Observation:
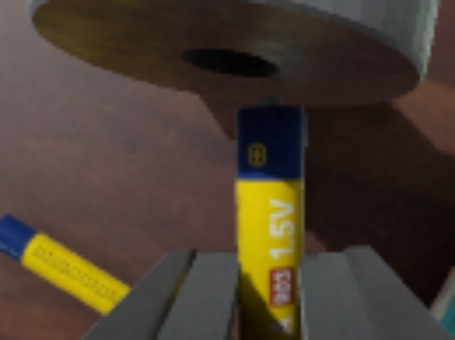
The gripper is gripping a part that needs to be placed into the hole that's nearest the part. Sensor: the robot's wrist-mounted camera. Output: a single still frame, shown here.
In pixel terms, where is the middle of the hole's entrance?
(230, 63)
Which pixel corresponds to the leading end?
(270, 97)
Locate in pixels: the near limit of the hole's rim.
(230, 50)
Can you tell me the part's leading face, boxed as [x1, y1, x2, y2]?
[237, 94, 303, 99]
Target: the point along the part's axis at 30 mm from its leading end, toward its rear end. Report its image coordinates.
(270, 302)
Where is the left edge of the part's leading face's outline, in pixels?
(237, 97)
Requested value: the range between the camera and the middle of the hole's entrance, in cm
9.9 cm
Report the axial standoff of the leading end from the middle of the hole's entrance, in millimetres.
2.9 mm
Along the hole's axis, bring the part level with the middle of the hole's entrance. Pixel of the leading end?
(272, 75)
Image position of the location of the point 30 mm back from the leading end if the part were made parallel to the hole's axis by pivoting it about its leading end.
(245, 304)
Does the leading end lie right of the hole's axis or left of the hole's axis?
Right
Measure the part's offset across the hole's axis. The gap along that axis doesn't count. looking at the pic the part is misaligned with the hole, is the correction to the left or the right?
to the left
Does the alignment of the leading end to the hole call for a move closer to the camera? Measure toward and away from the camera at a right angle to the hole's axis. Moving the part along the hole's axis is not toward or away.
Yes
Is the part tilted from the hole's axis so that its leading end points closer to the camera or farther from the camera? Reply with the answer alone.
Closer
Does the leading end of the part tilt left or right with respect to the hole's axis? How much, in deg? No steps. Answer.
Left, 8°
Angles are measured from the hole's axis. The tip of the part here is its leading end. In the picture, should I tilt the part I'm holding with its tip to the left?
No
